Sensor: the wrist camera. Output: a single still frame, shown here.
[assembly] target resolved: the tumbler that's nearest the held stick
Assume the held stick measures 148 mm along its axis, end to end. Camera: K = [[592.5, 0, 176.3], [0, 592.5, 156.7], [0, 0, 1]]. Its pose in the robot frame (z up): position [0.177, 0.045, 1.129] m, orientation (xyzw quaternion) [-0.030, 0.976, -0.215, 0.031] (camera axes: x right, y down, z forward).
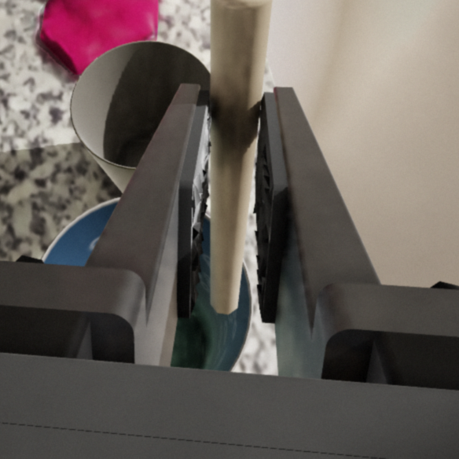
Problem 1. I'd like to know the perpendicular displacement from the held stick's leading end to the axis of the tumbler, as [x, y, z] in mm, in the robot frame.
[33.4, -0.7, 0.0]
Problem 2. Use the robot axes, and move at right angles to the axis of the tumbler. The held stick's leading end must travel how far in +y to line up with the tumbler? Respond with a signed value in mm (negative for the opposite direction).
-0.7
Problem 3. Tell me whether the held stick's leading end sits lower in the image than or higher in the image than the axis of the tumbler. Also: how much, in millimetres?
Lower, 3.1 mm
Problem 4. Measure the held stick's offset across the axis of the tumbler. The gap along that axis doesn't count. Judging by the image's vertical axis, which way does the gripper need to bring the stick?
Up
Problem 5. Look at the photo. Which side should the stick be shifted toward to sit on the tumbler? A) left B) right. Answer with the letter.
A
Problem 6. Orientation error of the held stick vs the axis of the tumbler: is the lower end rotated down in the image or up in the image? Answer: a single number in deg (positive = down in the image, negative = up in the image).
8
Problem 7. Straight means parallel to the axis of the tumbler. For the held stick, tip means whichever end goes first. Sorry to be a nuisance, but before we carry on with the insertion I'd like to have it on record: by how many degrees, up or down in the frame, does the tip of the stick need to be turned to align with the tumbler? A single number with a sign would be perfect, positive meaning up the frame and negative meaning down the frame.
+8°
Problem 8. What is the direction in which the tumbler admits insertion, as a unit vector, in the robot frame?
[0.00, 0.00, -1.00]
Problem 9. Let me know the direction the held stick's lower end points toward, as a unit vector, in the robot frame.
[-0.01, 0.15, -0.99]
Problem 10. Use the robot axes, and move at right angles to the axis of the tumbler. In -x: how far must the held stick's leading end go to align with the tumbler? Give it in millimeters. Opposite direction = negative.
-33.4
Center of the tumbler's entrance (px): (139, 299)
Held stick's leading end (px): (224, 300)
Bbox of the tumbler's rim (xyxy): [31, 197, 249, 419]
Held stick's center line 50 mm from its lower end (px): (227, 243)
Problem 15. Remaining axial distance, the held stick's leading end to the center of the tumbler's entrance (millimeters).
Unclear when looking along the axis: roughly 3 to 28 mm. A side view would settle it.
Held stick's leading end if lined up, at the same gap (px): (136, 293)
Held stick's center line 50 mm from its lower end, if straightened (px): (228, 266)
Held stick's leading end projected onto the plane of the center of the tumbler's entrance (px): (223, 306)
